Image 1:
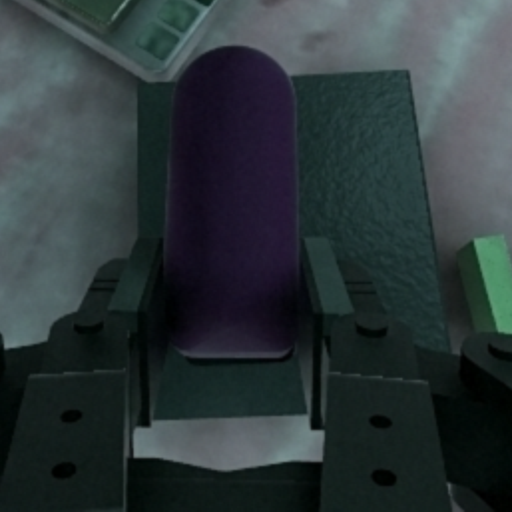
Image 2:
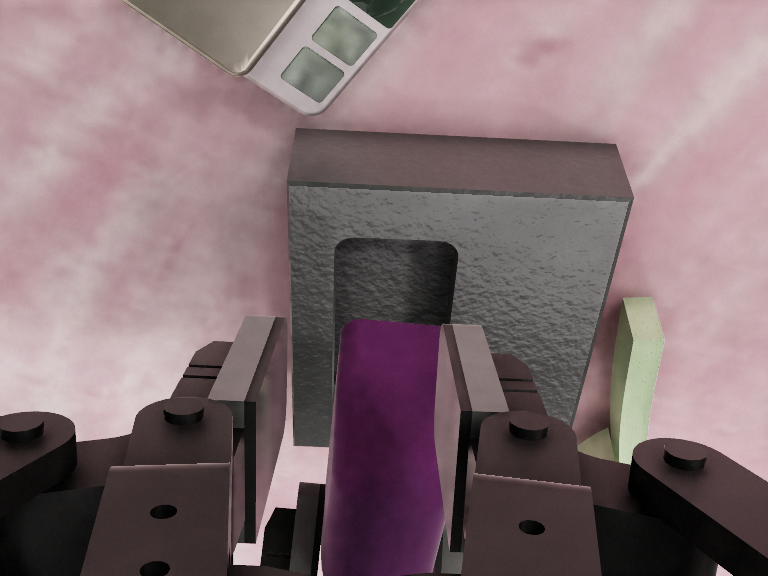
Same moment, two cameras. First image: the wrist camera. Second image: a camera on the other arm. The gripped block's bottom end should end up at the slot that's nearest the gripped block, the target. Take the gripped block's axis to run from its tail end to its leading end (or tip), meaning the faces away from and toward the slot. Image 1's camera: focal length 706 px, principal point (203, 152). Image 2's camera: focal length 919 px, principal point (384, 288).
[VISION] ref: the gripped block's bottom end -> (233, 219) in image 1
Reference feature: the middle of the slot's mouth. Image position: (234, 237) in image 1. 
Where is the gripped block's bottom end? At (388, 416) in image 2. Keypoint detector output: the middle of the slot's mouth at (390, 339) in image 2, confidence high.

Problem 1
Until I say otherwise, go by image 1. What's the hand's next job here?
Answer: Roll the gripped block 3° anticlockwise, as seen from its tail end. Shift the gripped block 2 mm toward the top of the picture. Then guide it straight in.
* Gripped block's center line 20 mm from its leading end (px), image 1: (232, 195)
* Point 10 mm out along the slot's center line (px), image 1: (234, 228)
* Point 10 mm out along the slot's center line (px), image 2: (389, 365)
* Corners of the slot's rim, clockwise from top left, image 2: (334, 236), (460, 242), (437, 425), (331, 420)
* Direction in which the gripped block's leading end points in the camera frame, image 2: [0.03, -0.64, 0.77]
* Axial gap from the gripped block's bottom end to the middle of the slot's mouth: 26 mm
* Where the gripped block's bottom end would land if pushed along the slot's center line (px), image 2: (389, 343)
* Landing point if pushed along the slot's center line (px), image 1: (233, 243)
